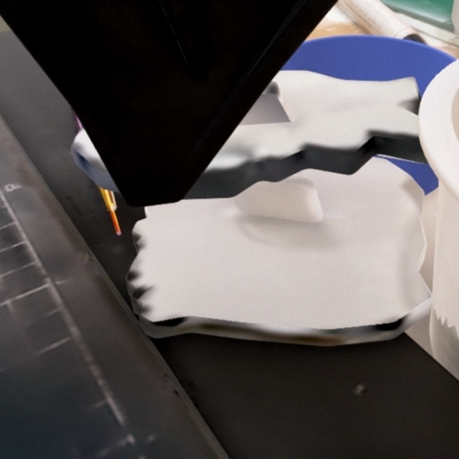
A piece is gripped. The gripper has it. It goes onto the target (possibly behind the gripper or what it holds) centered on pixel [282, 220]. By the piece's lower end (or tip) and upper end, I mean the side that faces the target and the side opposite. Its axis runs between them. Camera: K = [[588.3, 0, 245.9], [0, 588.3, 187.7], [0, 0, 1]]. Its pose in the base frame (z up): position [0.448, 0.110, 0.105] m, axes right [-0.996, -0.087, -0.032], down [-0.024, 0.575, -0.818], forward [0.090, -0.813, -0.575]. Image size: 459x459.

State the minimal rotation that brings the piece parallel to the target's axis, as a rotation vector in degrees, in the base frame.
[2, -5, 0]

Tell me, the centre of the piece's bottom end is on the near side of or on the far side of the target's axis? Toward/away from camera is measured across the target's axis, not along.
near side

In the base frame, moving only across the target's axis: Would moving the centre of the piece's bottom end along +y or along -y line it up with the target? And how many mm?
-y, 6 mm

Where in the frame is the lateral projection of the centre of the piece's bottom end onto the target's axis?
x=282, y=124

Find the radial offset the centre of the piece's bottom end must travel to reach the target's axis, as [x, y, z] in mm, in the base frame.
[-7.4, -6.3, 0.0]

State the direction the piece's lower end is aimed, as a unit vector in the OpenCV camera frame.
[0.12, 0.79, 0.60]

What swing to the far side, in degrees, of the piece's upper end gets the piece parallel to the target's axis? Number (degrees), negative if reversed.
2

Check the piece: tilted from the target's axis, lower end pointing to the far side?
yes

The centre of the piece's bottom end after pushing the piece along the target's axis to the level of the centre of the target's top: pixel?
x=254, y=234

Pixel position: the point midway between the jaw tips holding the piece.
x=174, y=141

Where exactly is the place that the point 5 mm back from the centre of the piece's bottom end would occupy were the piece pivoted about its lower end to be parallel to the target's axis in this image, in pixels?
x=250, y=118

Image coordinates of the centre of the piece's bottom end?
x=250, y=136

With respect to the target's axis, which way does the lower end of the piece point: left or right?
right

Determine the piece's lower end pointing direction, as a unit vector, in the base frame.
[-0.08, -0.04, -1.00]
